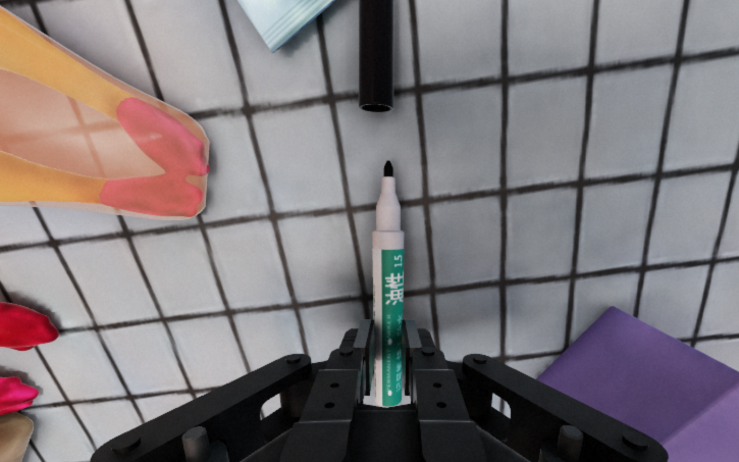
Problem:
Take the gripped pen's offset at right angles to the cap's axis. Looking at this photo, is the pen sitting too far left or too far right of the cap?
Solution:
It's sitting too far right.
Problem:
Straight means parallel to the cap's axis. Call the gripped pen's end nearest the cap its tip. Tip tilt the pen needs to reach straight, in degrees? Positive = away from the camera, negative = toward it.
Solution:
-6°
